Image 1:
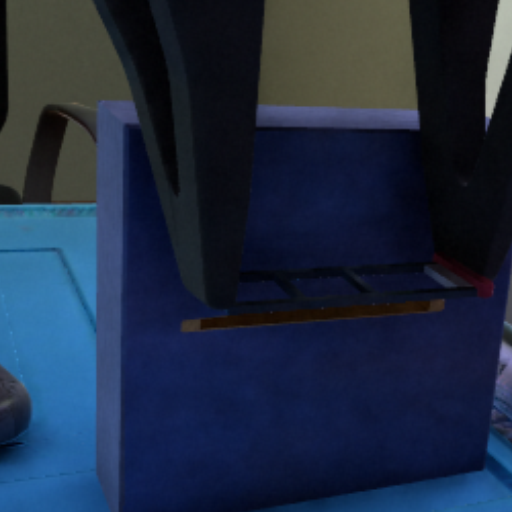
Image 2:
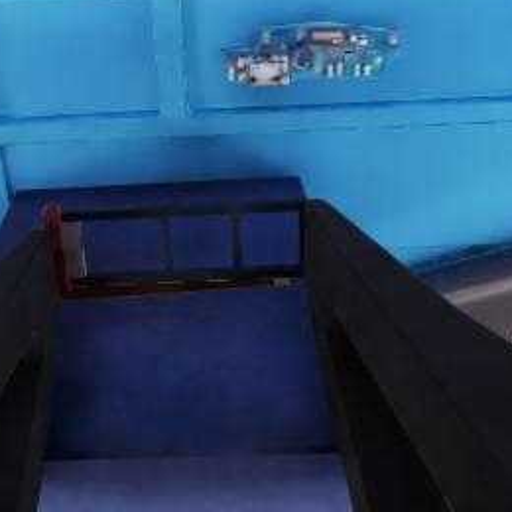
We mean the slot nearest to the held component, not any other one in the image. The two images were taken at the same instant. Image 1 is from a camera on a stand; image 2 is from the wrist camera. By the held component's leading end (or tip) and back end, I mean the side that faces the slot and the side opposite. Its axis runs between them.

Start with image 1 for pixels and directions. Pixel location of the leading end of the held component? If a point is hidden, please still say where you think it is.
(328, 263)

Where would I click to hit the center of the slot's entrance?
(322, 309)

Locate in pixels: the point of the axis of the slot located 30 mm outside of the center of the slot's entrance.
(400, 381)

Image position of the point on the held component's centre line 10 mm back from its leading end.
(354, 284)

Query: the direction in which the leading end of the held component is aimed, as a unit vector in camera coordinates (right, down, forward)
[-0.46, -0.31, 0.83]

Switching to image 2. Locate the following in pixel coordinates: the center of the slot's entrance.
(162, 290)

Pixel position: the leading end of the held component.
(181, 288)

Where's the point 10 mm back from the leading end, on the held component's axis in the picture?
(177, 236)

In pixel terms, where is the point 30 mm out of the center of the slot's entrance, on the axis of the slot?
(149, 148)

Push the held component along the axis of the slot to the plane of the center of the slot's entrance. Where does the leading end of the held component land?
(185, 340)

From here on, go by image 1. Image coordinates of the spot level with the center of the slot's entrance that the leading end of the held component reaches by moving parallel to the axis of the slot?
(304, 244)

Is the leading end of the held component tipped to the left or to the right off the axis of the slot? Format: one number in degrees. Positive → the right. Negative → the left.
0

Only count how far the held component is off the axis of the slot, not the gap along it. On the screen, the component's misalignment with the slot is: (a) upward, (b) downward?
(a) upward

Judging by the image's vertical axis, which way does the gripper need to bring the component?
Down
